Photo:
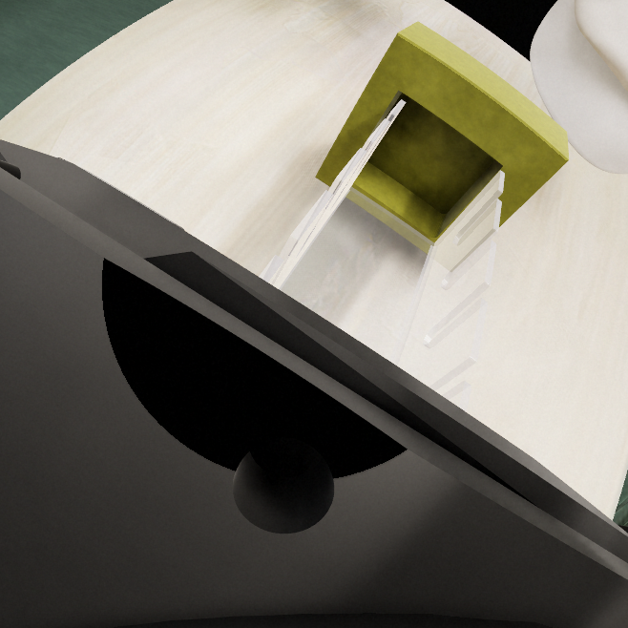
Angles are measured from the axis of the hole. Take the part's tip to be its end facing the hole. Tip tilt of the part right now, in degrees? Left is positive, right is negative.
+1.8°
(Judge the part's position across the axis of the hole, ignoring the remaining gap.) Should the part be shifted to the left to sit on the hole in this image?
Yes
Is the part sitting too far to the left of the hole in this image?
No
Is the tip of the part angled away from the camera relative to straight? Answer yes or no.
yes
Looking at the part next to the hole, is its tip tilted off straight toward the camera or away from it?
Its tip is tilted off away from the camera.
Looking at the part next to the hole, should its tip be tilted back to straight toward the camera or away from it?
Its tip should be tilted back toward the camera.
